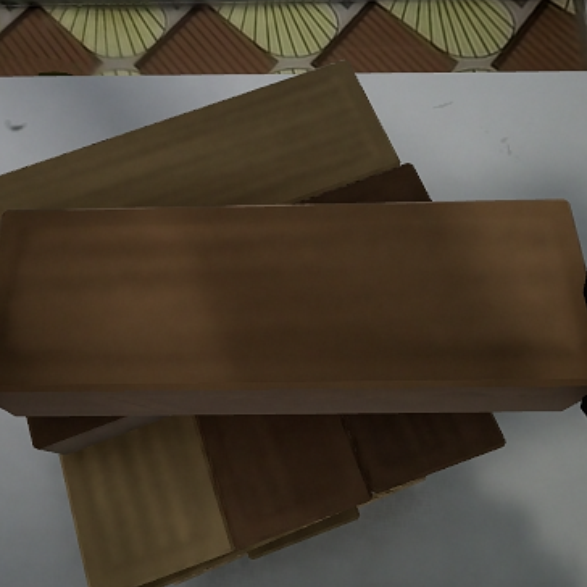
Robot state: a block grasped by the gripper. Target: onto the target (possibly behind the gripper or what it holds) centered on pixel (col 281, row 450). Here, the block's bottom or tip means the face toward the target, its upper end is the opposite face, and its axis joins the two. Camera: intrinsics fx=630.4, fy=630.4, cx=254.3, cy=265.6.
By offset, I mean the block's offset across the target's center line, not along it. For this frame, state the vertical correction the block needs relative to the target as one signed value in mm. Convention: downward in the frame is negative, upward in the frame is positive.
-13.5 mm
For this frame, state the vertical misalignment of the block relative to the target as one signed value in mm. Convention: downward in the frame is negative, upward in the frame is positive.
+13.5 mm
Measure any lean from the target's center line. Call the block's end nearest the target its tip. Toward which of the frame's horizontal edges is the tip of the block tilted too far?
Toward the bottom edge
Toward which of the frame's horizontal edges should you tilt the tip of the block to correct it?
Toward the top edge
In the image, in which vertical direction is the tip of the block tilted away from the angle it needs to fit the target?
Down
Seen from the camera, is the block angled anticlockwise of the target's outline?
No
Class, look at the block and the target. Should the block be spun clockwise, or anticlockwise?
anticlockwise
